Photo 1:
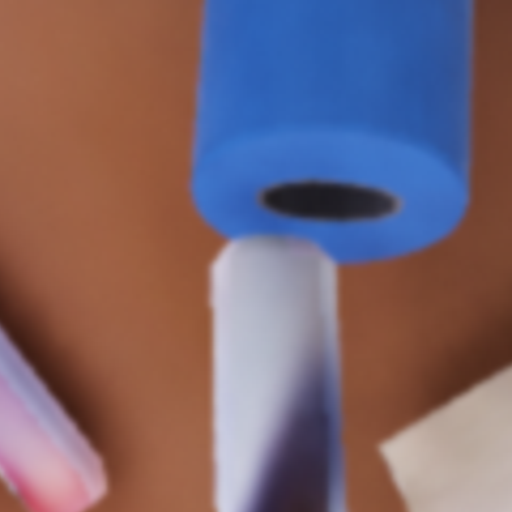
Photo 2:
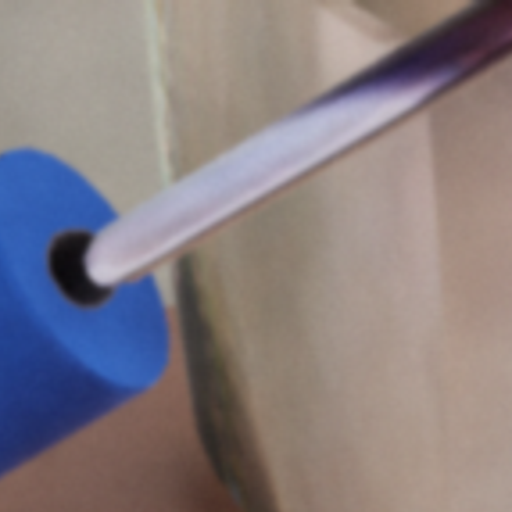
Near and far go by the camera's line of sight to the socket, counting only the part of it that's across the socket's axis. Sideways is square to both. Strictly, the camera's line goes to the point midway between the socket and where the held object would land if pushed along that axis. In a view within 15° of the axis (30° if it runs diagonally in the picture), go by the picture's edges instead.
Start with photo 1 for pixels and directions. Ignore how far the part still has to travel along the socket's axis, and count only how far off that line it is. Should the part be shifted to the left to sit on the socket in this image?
No
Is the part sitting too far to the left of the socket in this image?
Yes
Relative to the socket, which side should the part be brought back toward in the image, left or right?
Right
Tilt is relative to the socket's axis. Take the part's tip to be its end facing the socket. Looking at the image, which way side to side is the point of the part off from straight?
Left
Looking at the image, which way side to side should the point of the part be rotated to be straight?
Right
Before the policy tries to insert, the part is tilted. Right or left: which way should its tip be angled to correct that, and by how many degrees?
Right, 4 degrees
